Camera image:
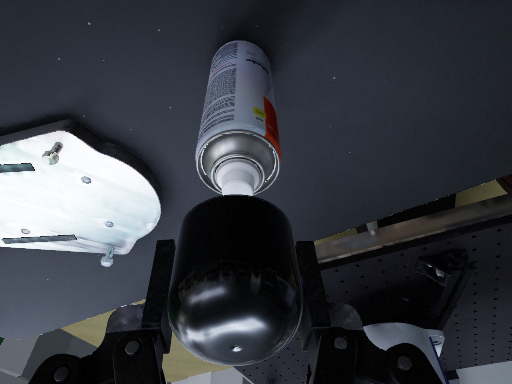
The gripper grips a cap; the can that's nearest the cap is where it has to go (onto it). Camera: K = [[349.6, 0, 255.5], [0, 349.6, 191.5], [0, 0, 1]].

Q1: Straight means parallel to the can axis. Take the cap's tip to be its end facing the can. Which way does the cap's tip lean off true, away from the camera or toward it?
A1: Away
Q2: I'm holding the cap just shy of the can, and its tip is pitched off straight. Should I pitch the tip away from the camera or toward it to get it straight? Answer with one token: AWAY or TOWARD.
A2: TOWARD
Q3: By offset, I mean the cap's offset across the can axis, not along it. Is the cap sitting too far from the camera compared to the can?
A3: No
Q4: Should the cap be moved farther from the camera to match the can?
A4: Yes
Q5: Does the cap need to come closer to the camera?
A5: No.
